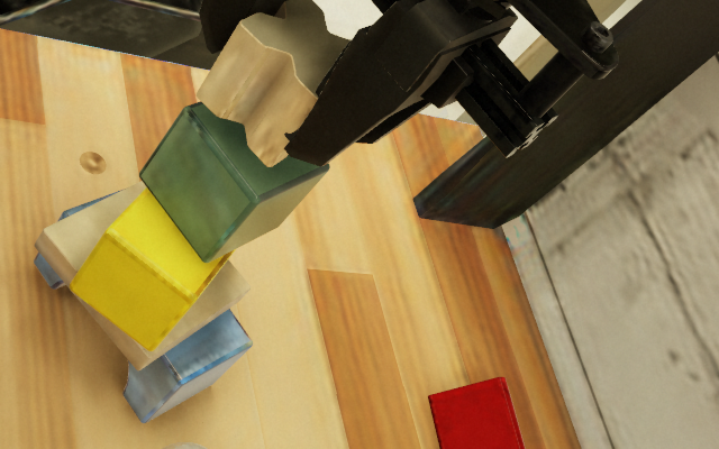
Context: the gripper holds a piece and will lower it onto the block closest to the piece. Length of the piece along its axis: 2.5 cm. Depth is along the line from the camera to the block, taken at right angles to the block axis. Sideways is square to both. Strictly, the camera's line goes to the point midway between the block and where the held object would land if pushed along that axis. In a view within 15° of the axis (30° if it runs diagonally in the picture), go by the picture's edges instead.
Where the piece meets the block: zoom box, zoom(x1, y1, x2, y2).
zoom(70, 0, 390, 320)
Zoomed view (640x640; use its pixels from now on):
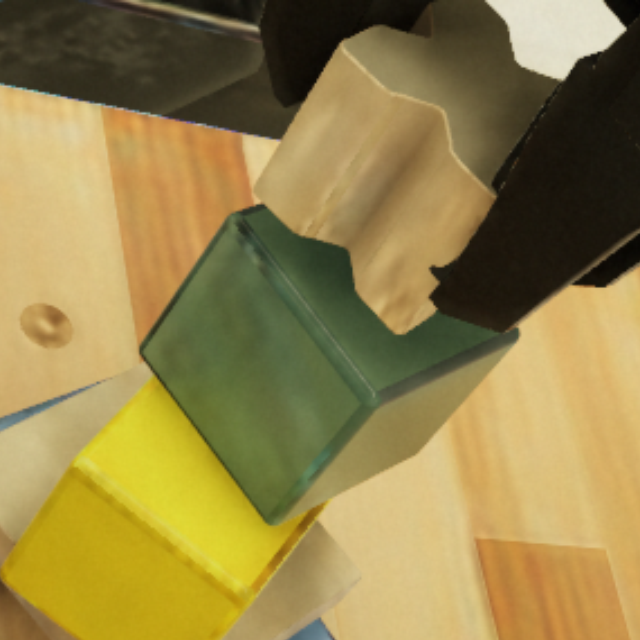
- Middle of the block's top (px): [382, 273]
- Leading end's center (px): [385, 225]
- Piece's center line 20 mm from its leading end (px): [461, 114]
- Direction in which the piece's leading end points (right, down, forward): [-0.49, 0.55, 0.68]
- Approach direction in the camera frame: [-0.52, 0.53, 0.67]
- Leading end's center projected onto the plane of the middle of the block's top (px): [354, 265]

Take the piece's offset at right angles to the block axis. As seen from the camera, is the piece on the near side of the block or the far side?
near

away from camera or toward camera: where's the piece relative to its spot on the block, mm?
toward camera, 2.0 mm

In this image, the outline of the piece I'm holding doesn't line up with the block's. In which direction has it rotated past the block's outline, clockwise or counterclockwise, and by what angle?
Counterclockwise, 8.5°.

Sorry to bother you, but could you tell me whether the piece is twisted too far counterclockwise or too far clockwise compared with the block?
Counterclockwise

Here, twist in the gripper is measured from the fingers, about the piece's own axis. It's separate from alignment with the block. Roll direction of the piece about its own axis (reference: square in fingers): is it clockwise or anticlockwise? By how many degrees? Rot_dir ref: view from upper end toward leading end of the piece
Anticlockwise, 8.9 degrees

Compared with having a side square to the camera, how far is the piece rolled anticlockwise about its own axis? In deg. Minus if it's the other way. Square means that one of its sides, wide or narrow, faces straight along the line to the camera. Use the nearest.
-15.2

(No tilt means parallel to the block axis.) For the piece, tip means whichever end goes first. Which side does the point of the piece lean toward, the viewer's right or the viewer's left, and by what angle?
The viewer's right, 2.1°

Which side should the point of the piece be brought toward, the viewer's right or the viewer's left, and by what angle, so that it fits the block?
The viewer's left, 2.1°
